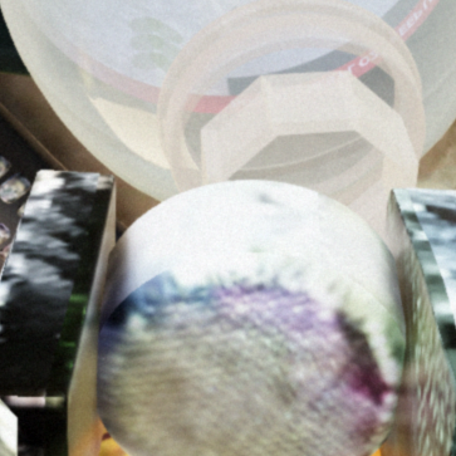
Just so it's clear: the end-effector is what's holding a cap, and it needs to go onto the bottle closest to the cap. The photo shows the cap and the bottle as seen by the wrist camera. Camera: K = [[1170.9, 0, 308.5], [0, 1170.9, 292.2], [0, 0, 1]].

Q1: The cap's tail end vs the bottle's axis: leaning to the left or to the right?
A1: left
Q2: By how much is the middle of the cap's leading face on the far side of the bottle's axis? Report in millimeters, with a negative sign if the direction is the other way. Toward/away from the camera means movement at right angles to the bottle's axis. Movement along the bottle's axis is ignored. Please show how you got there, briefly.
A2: Leading end at (251, 311), bottle at (313, 205)
Gap along the axis ≈ 13.7 mm
Pushed straight on, it lands at (234, 209)
Its miss has a component of 12.2 px nearer to the camera
Scale that way ≈ 7.86 px/mm
Offset = 12.2 / 7.86 = 1.6 mm
Final answer: -1.6
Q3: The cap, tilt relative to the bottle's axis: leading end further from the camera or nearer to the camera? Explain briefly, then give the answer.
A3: Leading end at (251, 311)
10 mm back along its center line: (251, 386)
If it were straight, that would be at (266, 398)
The difference has a component of 13.5 px nearer to the camera
At about 8.0 px/mm, that's 13.5 / 8.0 = 1.7 mm
Its tail end leans asin(1.7 / 10) = 10° that way, so its leading end points further from the camera
Final answer: further
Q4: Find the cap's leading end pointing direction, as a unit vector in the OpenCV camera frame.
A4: [-0.04, -0.59, 0.81]
